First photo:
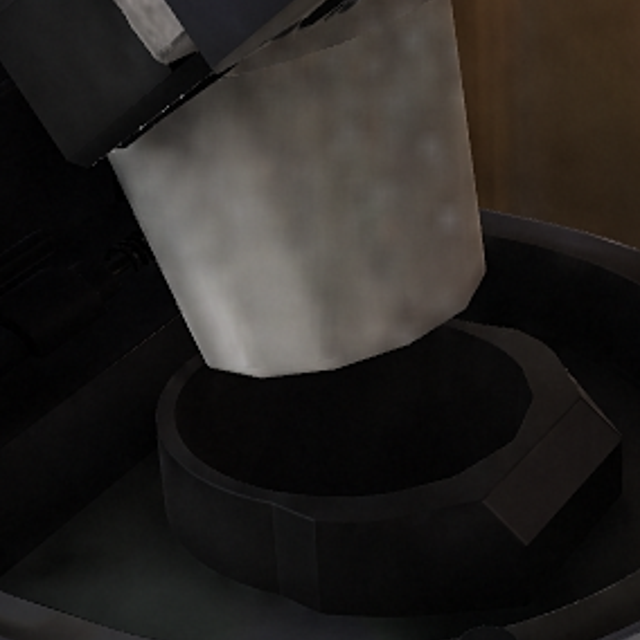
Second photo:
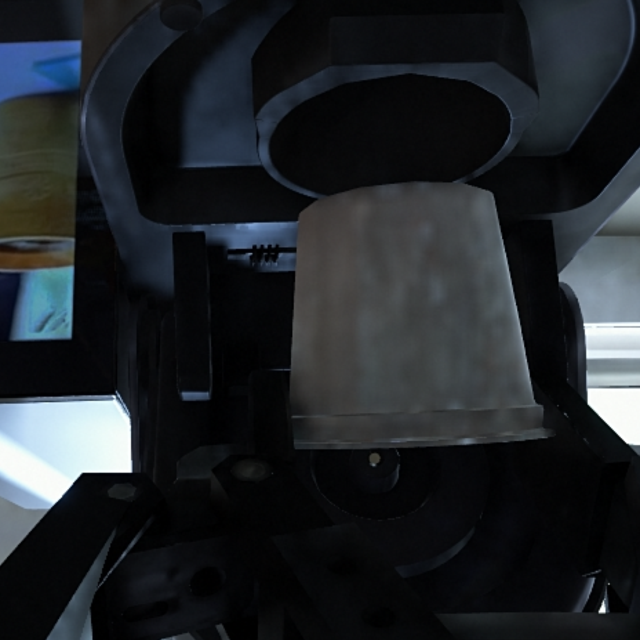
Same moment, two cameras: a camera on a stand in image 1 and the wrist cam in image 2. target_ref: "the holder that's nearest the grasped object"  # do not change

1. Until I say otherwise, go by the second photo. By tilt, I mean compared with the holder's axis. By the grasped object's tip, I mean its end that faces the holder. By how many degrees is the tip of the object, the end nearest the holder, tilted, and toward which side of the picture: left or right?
2° to the right
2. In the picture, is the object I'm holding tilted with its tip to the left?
No
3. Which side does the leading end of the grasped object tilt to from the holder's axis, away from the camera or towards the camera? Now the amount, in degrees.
towards, 13°
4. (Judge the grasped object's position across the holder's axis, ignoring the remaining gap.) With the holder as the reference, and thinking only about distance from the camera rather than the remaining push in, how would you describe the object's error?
Further from the camera than the target
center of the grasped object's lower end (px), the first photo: (341, 312)
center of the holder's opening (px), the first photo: (353, 402)
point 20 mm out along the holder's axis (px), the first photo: (345, 264)
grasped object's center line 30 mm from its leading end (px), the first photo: (276, 89)
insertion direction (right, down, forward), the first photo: [0.03, 0.87, 0.50]
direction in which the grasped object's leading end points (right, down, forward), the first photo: [0.24, 0.89, 0.39]
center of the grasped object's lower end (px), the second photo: (395, 205)
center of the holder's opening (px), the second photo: (387, 142)
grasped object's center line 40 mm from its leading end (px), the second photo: (409, 416)
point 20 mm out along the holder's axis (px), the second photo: (397, 236)
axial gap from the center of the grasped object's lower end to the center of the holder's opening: 13.3 mm
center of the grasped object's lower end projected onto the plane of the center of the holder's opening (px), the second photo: (388, 144)
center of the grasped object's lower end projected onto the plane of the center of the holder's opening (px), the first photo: (346, 402)
